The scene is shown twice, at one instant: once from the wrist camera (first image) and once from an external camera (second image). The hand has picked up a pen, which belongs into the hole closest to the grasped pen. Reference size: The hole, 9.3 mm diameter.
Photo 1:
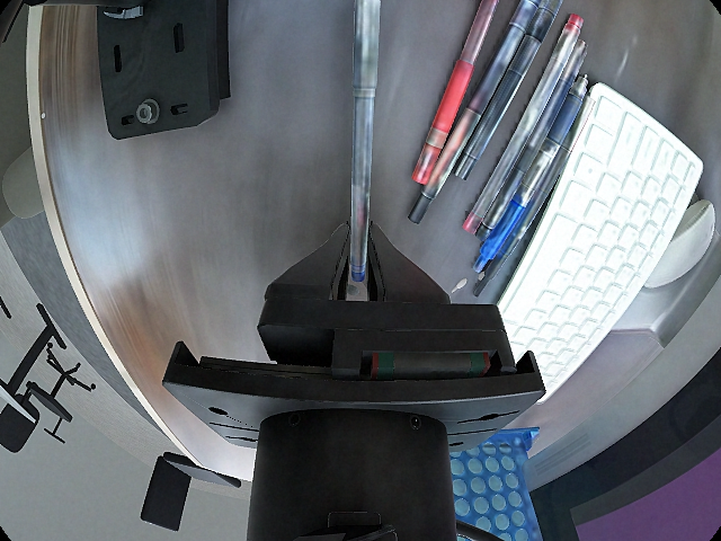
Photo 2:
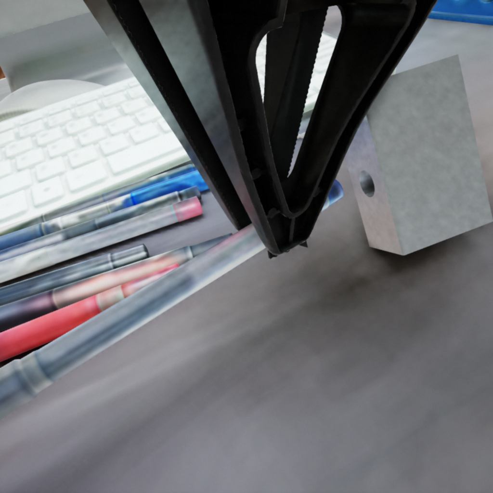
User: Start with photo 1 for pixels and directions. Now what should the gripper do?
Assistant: Swing the pen's tail end 18 degrees right and 5 degrees away from the camera, pivoting on its leading end. Move the pen 3 mm away from the camera. Then slide it straight in.
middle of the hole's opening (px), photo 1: [351, 289]
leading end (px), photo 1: [357, 278]
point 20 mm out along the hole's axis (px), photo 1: [363, 263]
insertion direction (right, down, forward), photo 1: [-0.34, 0.75, 0.56]
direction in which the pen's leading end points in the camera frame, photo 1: [-0.03, 0.79, 0.61]
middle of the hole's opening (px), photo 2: [366, 183]
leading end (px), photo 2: [335, 188]
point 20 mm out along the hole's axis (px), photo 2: [312, 203]
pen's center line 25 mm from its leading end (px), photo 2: [277, 224]
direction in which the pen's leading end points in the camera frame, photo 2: [0.79, -0.49, 0.36]
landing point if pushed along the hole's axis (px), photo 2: [367, 177]
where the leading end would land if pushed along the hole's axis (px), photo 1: [351, 292]
